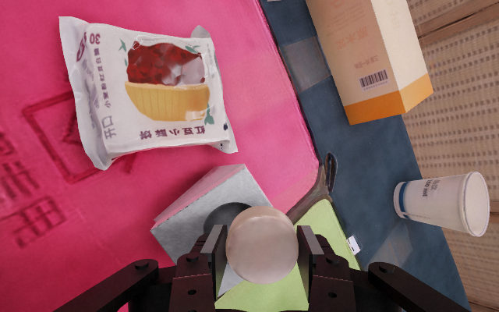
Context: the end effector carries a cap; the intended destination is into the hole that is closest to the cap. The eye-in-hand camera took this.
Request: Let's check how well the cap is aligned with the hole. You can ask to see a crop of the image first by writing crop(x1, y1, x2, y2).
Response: crop(140, 130, 320, 310)
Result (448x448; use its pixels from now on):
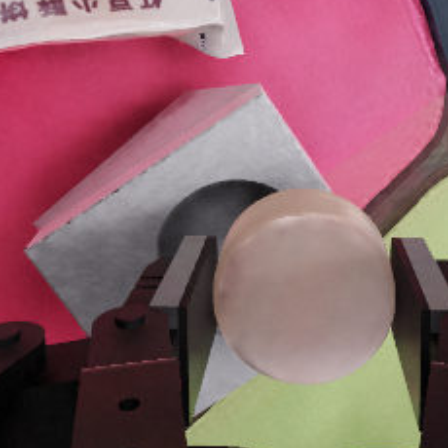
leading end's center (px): [304, 270]
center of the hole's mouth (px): [236, 258]
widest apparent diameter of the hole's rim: 163 px
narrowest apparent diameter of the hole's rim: 155 px
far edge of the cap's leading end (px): [316, 350]
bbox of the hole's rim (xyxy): [154, 179, 316, 335]
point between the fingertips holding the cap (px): [303, 288]
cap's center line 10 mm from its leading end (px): [303, 288]
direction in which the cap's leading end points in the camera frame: [0.06, -0.11, 0.99]
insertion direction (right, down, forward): [-0.07, -0.11, 0.99]
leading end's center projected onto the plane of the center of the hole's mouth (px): [297, 247]
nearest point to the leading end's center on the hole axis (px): [237, 282]
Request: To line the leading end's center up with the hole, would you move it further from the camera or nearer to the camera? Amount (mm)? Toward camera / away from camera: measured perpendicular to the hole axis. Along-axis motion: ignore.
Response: 0.1 mm further
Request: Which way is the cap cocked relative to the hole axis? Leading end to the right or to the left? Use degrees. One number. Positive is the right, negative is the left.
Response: 7
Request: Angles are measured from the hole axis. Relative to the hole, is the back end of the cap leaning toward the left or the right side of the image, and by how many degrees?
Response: Toward the left side, 7 degrees
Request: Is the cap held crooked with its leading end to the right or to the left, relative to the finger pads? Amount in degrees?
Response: 1 degree right
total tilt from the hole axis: 7 degrees
